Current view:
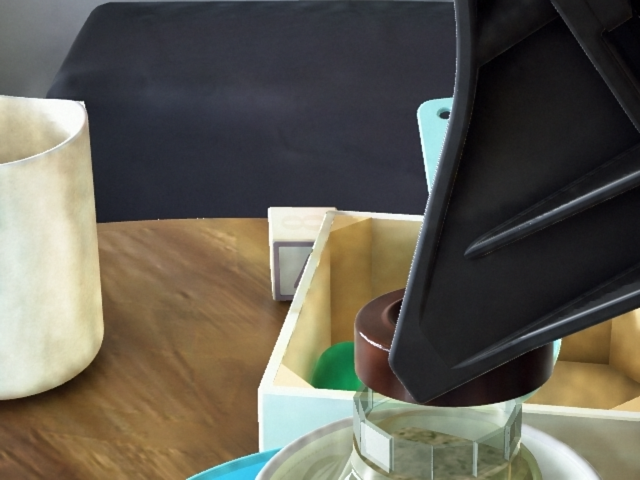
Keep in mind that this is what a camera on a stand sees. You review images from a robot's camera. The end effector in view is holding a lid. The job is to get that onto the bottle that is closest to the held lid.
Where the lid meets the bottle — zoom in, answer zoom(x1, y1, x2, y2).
zoom(270, 110, 640, 480)
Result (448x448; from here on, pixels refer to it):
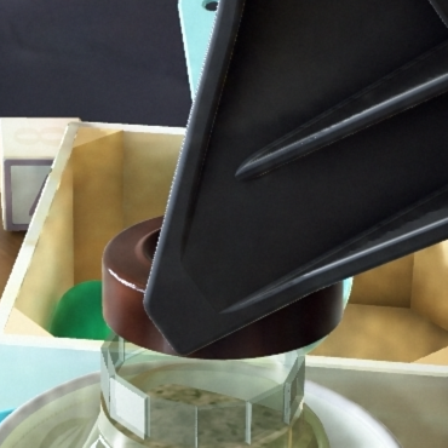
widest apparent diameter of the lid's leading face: 240 px
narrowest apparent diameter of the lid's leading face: 96 px
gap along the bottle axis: 11.7 mm
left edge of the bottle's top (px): (100, 348)

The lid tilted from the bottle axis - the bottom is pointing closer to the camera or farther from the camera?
closer

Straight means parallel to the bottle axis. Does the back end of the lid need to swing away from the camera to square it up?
No
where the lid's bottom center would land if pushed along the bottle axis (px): (221, 362)

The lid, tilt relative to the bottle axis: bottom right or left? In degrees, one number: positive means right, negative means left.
+1

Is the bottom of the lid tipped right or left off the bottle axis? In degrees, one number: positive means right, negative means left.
+1
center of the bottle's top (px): (202, 351)
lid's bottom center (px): (222, 309)
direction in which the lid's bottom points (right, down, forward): [0.03, 0.94, 0.34]
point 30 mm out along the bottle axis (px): (205, 214)

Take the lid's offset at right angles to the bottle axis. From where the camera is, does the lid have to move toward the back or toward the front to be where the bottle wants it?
back

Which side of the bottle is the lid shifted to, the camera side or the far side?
The camera side, 3.7 mm.
